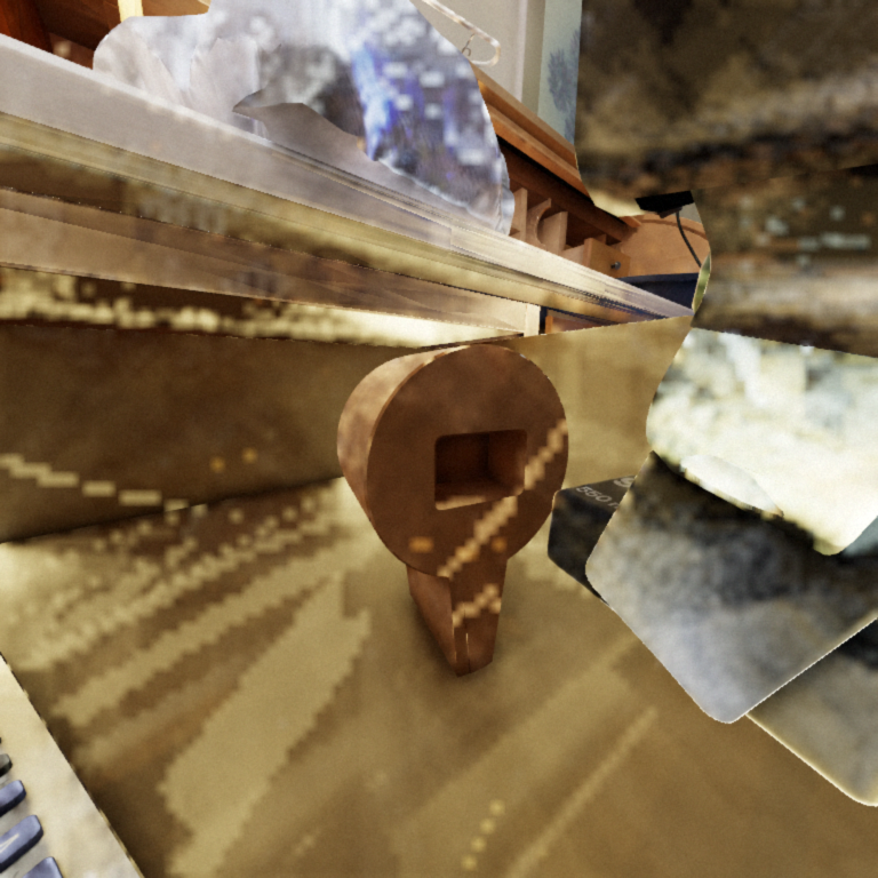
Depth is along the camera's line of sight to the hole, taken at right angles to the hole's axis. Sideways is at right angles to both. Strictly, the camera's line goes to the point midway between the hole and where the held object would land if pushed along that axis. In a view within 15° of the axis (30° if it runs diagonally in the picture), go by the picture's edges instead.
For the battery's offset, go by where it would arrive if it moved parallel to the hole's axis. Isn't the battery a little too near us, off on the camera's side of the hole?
No
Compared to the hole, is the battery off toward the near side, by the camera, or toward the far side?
Toward the far side, 18.8 mm.
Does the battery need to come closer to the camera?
Yes.
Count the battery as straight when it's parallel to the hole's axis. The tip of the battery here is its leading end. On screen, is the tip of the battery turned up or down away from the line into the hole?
up
